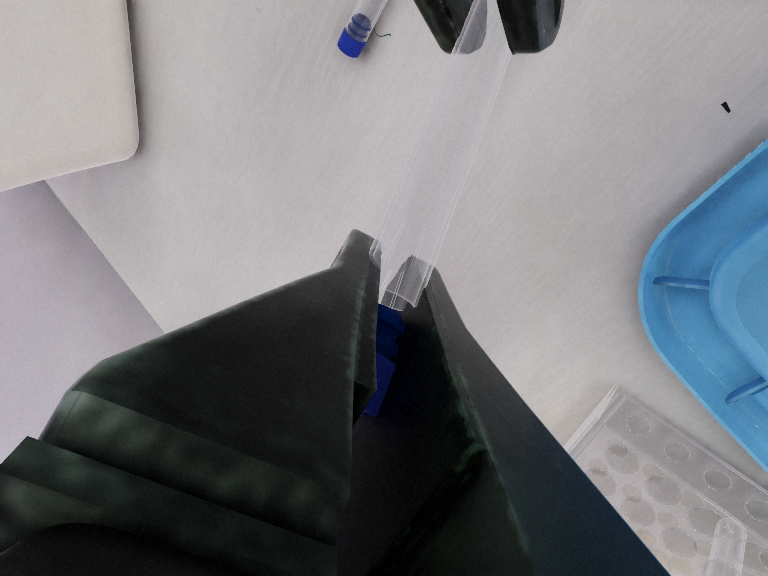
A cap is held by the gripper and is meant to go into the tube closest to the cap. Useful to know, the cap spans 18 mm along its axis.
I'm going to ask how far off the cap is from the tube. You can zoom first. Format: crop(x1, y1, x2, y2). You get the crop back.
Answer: crop(300, 250, 420, 370)
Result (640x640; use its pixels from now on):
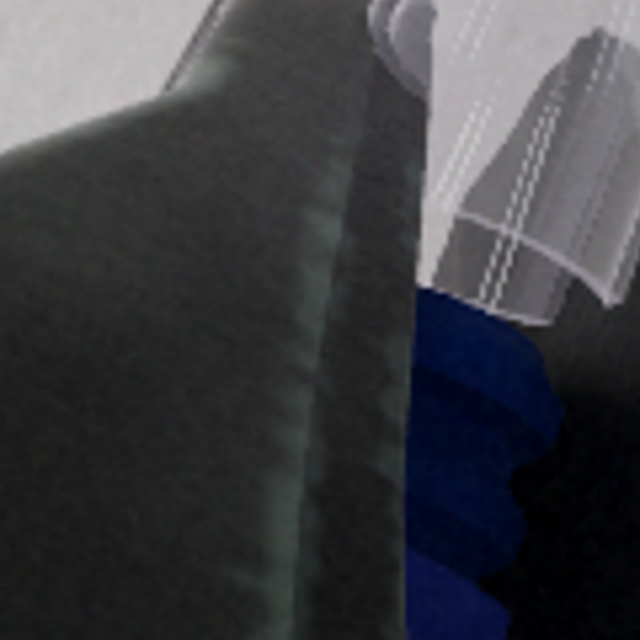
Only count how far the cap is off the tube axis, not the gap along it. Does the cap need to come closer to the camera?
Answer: Yes.
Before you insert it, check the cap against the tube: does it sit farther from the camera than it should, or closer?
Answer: Farther
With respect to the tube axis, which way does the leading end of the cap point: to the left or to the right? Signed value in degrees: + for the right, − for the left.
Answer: -0.1
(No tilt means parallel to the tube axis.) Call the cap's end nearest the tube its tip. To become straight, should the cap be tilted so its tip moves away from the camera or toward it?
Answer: It should be tilted so its tip moves toward the camera.
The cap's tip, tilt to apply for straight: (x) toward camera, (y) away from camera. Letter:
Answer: x
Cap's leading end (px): (439, 330)
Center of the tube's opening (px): (459, 257)
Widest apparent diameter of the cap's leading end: 300 px
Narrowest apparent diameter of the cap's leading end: 94 px
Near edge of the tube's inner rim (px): (474, 219)
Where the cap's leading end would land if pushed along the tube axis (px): (462, 271)
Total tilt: 5.5°
